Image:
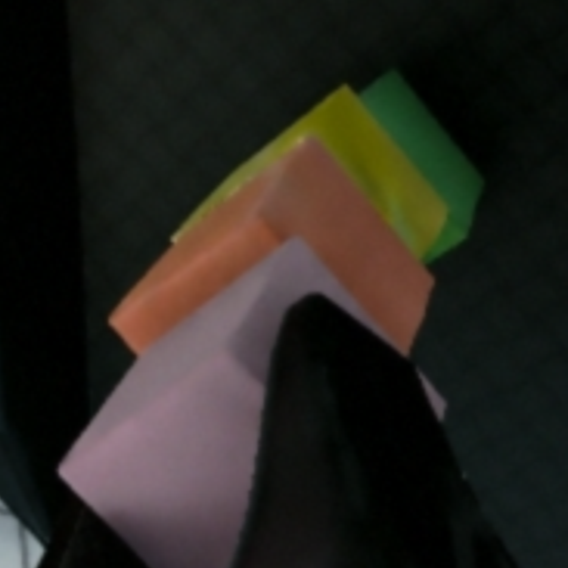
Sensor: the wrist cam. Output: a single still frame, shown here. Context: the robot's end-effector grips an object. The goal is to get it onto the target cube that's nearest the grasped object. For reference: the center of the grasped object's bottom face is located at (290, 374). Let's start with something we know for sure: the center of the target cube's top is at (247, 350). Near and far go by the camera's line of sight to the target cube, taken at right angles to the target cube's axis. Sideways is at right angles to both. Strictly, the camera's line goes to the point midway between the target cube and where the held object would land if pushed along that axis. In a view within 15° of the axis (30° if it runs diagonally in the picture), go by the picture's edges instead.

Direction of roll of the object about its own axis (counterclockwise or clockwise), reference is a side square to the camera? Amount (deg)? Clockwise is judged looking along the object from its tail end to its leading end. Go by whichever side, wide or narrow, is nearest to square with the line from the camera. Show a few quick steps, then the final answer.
Across its leading end, its midline runs from (216, 293) to (363, 454)
Square to the camera, that would run from (192, 324) to (391, 425)
So it's rolled about 25° clockwise
So: 25 deg clockwise

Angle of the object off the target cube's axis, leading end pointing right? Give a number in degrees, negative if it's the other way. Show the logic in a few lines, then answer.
Leading end at (290, 374)
30 mm back along its center line: (233, 490)
If it were straight, that would be at (230, 488)
The difference has a component of 3.8 px right
At about 7.71 px/mm, that's 3.8 / 7.71 = 0.5 mm
Its tail end leans asin(0.5 / 30) = 1° that way, so its leading end points left
So: -1

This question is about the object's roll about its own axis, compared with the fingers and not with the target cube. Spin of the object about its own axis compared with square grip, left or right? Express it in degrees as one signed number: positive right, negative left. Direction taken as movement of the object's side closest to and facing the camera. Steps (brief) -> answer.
Across its leading end, its midline runs from (216, 293) to (363, 454)
Square in the fingers, that would run from (217, 293) to (362, 454)
So it's rolled about 0°
So: 0

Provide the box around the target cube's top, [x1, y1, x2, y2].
[102, 206, 403, 479]

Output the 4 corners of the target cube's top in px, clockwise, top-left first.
(102, 322), (253, 206), (403, 381), (241, 479)

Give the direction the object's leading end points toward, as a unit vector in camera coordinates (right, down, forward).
[0.30, -0.42, 0.86]

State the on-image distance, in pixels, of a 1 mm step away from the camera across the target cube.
5.3

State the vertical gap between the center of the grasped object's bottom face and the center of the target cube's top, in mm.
2.6

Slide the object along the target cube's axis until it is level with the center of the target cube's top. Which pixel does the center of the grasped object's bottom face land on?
(295, 366)

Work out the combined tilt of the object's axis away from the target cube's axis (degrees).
1
